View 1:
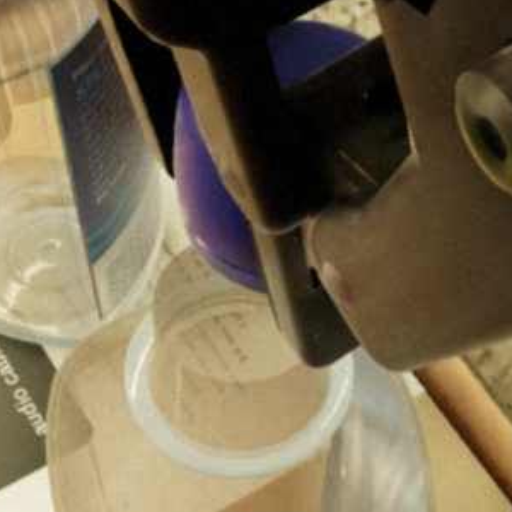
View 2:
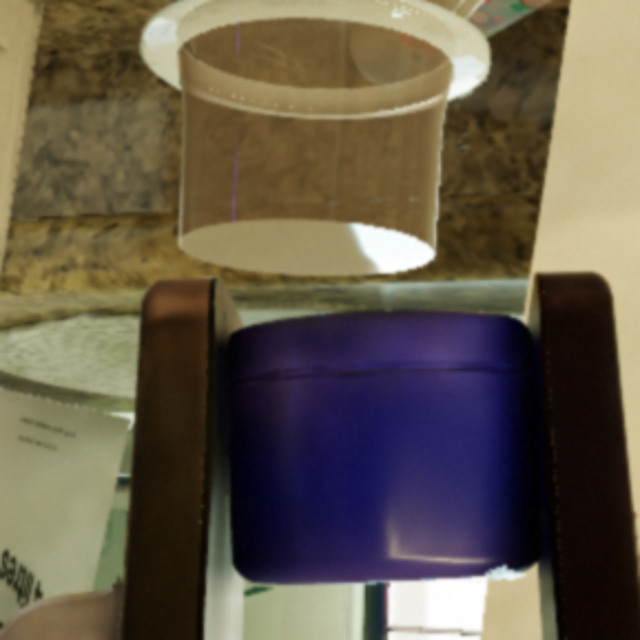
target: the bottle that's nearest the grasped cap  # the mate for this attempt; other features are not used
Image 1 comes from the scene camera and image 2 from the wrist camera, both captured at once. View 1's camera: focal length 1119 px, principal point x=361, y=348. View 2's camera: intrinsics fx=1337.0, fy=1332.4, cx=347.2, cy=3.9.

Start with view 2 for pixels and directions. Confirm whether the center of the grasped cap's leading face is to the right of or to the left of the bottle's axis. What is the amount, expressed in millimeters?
Right, 6.9 mm
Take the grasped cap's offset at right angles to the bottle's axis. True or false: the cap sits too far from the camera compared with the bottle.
True
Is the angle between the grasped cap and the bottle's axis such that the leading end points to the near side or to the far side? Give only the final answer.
Near side
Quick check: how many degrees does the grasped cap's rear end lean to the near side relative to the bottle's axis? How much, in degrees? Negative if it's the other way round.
-2
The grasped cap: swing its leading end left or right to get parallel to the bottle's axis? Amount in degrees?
Right, 4 degrees
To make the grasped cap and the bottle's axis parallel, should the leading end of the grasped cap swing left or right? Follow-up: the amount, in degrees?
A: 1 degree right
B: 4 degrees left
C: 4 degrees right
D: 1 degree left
C
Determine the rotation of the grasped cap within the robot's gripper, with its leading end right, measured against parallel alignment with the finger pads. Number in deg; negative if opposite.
-2
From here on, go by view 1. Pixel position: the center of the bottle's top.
x=240, y=304
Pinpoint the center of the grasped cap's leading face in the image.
x=293, y=212
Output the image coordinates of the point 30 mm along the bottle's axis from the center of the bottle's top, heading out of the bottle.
x=240, y=159
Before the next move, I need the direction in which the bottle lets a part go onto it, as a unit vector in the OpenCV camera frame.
[-0.09, 0.49, 0.87]
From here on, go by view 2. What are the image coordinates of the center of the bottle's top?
x=305, y=251
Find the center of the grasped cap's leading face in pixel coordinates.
x=377, y=332
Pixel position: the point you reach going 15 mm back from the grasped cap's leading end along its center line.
x=384, y=497
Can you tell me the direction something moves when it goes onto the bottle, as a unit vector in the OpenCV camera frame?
[0.03, -0.92, 0.39]
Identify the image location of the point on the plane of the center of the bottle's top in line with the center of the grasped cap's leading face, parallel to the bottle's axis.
x=378, y=279
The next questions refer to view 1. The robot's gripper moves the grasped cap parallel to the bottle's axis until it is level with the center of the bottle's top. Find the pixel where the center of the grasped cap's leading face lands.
x=292, y=234
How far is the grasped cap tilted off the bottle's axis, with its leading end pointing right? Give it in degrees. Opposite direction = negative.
+1
